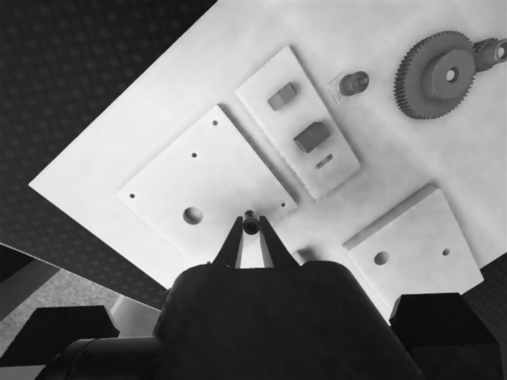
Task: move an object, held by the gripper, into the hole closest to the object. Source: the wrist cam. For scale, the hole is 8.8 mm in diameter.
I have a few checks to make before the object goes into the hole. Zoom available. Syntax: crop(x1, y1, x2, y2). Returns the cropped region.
crop(200, 190, 300, 290)
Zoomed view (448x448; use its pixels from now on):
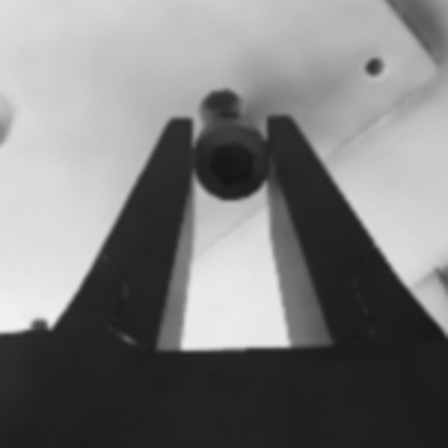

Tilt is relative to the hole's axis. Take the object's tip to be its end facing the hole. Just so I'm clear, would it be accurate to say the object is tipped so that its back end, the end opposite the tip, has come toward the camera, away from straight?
Yes

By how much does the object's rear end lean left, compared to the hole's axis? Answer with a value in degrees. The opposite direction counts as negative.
+1

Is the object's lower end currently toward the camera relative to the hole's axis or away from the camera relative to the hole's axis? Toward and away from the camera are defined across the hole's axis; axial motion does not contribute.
away

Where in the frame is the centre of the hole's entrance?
(222, 110)

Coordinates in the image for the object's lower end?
(227, 131)

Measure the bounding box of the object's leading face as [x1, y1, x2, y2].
[206, 110, 248, 152]

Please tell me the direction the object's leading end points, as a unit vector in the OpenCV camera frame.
[-0.04, -0.05, 1.00]

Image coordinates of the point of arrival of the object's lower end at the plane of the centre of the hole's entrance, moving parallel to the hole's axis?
(225, 123)

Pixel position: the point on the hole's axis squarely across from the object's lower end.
(224, 118)

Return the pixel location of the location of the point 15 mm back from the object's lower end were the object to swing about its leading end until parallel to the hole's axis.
(234, 168)
